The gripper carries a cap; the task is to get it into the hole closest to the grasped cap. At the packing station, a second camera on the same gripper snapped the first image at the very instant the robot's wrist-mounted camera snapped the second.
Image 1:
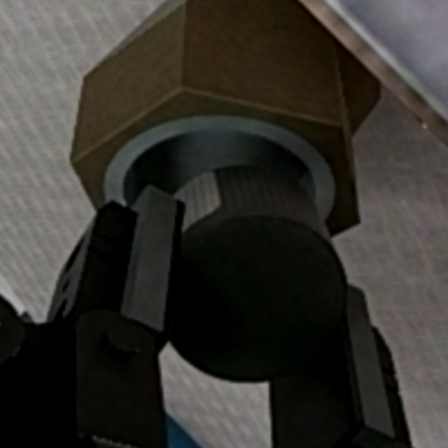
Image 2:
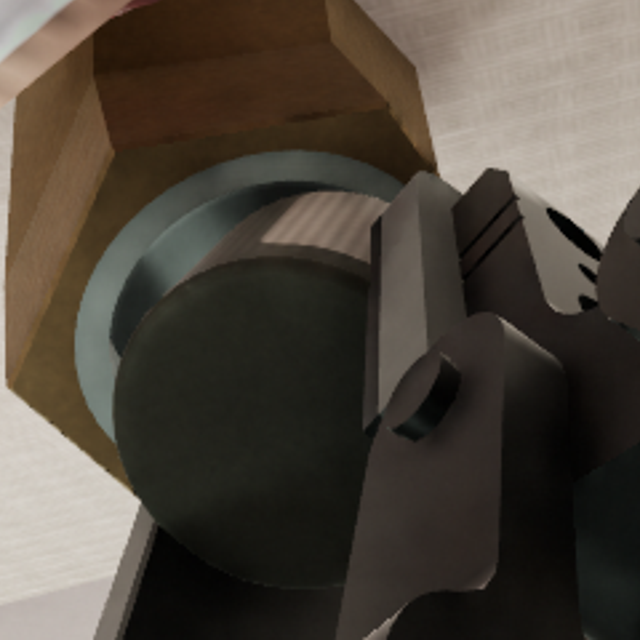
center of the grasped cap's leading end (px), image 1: (239, 241)
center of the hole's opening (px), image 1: (218, 195)
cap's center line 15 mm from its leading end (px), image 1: (248, 280)
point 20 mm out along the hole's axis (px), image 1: (216, 287)
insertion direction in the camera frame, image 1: [0.05, -0.73, 0.68]
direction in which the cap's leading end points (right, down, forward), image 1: [-0.04, -0.32, 0.95]
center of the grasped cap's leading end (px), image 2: (339, 330)
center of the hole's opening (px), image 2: (278, 329)
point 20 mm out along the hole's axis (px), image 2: (325, 437)
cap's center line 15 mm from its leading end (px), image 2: (305, 393)
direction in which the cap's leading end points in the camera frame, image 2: [0.10, -0.23, 0.97]
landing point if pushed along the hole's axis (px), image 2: (321, 297)
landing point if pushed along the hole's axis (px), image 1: (239, 210)

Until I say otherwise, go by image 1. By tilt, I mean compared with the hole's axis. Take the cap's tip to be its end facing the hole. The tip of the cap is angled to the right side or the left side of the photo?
It is angled to the left side.

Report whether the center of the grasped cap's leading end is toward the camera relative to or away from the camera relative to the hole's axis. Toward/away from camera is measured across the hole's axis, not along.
away

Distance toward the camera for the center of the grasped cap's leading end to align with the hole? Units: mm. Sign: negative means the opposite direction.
4.4

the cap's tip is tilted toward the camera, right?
no

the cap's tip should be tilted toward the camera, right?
yes

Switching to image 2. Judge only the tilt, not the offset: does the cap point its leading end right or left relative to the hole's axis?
right

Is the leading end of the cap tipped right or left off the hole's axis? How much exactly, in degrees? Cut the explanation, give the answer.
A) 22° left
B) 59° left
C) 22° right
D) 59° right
C
